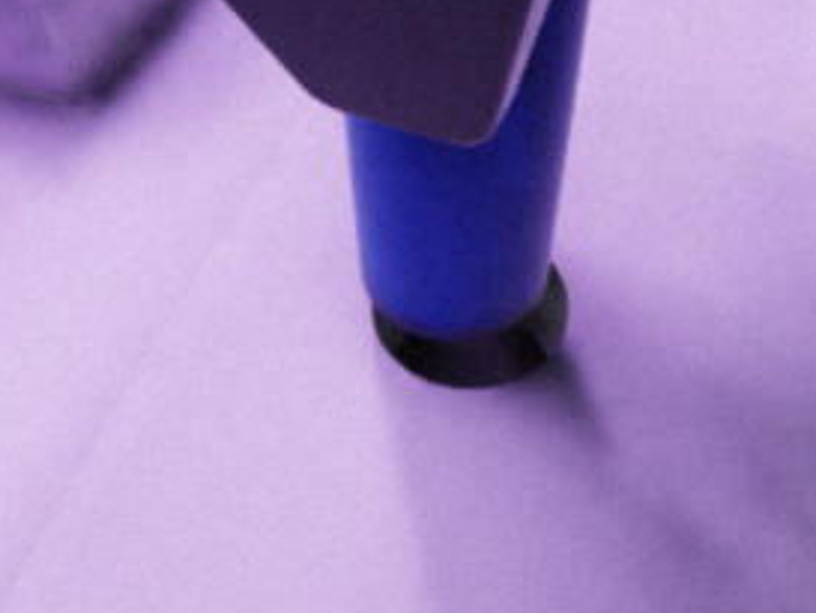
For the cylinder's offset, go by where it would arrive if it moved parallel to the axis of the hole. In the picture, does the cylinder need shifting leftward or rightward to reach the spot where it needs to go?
It needs shifting rightward.
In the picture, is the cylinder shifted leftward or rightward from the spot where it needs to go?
It's shifted leftward.
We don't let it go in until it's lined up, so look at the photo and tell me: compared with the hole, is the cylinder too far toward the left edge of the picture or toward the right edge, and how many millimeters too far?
Toward the left edge, 1.4 mm
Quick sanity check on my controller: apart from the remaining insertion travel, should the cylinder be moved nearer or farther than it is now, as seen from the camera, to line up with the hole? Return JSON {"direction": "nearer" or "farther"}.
{"direction": "nearer"}
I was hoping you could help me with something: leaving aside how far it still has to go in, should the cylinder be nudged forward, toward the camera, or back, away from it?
forward
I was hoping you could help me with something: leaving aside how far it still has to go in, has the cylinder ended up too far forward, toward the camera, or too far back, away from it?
back
